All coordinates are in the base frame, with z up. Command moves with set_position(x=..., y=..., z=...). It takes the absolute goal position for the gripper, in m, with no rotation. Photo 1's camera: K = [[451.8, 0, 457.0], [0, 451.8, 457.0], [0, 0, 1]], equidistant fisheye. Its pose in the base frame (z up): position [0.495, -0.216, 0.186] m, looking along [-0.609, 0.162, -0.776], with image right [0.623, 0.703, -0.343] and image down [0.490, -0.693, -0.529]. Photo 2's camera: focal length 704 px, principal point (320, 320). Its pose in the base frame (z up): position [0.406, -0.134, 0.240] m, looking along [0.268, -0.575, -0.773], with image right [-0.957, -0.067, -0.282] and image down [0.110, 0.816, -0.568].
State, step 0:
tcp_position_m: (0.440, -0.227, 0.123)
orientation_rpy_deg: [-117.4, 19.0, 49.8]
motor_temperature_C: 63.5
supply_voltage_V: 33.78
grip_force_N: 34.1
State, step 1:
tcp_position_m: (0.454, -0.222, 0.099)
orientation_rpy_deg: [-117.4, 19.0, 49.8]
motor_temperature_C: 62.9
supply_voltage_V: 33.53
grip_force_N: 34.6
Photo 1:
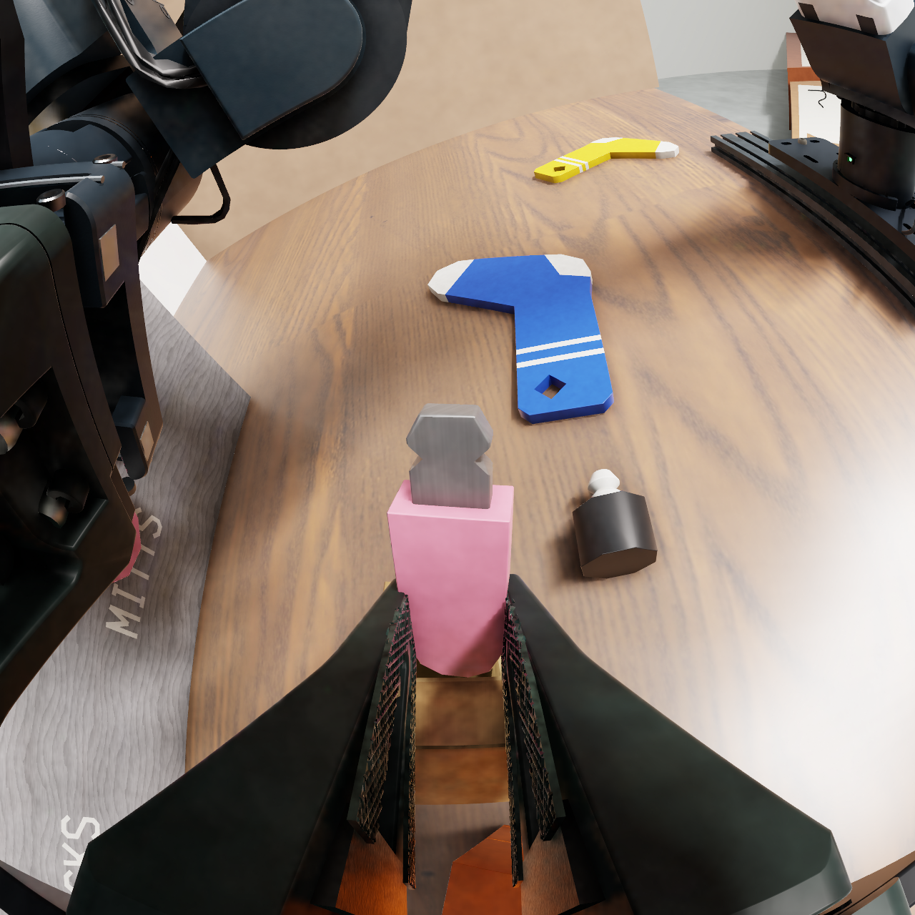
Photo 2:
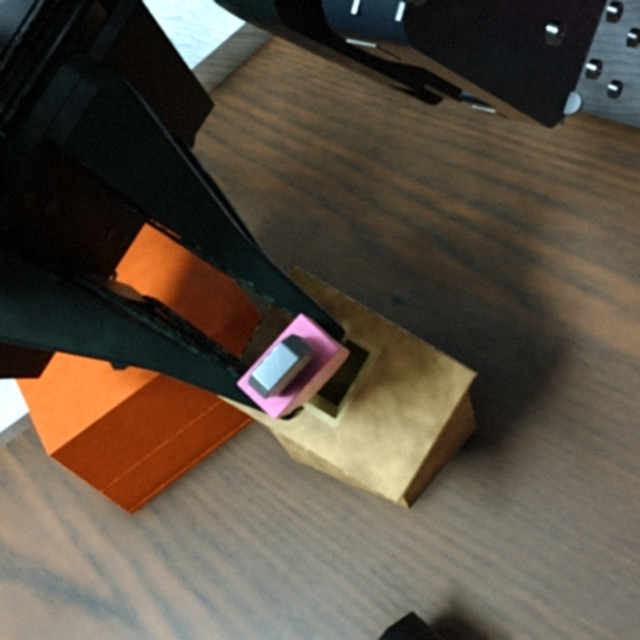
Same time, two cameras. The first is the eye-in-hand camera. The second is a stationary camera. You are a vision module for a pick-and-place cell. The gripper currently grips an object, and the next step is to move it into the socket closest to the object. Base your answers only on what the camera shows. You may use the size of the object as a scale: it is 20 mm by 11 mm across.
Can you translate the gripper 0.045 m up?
set_position(x=0.454, y=-0.222, z=0.144)
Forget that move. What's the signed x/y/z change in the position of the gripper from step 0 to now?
(0.014, 0.005, -0.024)
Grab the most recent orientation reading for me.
[-117.4, 19.0, 49.8]
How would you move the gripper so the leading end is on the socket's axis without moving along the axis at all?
set_position(x=0.448, y=-0.219, z=0.095)
